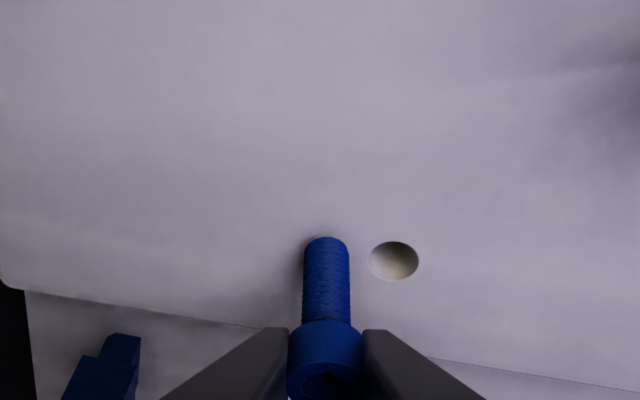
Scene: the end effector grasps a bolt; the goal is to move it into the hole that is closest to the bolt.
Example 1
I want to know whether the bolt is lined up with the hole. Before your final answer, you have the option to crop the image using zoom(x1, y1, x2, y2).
zoom(170, 140, 430, 400)
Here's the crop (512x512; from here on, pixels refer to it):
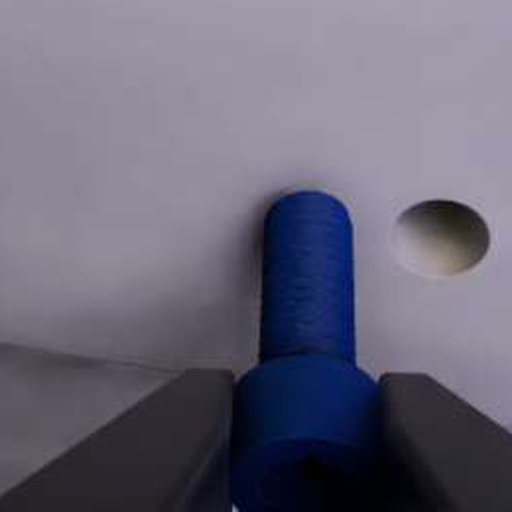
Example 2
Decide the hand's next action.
Swing the bolt's back end 4° left and 7° toward the camera, pivoting on its leading end. Shift the bolt 12.1 mm right and 2.6 mm away from the camera. Then guide it straight in.
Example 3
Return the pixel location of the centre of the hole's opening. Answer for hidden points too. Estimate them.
[439, 240]
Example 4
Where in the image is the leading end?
[308, 222]
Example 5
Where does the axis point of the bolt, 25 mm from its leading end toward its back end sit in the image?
[306, 450]
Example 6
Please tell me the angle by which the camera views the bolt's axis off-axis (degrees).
45°
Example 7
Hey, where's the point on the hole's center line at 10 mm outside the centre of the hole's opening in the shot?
[439, 312]
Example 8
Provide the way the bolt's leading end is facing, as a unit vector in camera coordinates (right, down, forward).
[0.01, -0.65, 0.76]
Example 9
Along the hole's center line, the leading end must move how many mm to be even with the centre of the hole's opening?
1.9 mm
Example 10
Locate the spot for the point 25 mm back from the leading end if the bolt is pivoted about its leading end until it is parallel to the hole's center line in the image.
[283, 424]
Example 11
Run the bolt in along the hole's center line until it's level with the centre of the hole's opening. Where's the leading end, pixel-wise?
[310, 209]
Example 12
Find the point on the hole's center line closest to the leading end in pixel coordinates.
[439, 253]
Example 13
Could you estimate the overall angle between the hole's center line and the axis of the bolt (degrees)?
8°
